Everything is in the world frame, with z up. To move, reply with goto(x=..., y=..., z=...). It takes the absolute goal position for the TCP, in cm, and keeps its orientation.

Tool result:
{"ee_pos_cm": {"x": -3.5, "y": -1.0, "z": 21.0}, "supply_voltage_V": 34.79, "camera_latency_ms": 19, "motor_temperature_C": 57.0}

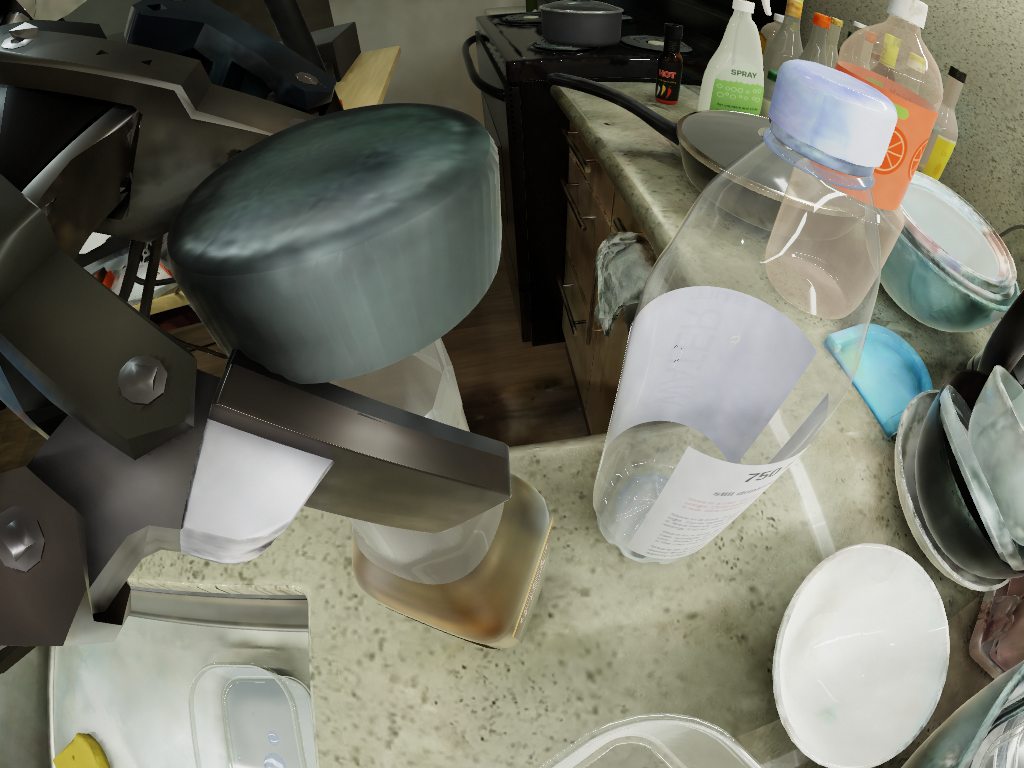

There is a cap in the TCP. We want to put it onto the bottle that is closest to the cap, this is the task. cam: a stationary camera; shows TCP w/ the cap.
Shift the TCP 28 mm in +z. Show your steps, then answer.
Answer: Now at {"x": -3.5, "y": -1.0, "z": 21.0}
Move by {"x": 0.0, "y": 0.0, "z": 2.8}
x: -3.5 + 0.0 = -3.5
y: -1.0 + 0.0 = -1.0
z: 21.0 + 2.8 = 23.8
Final answer: goto(x=-3.5, y=-1.0, z=23.8)

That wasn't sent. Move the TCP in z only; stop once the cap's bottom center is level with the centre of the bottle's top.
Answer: goto(x=-3.5, y=-1.0, z=18.5)

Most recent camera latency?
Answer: 19 ms
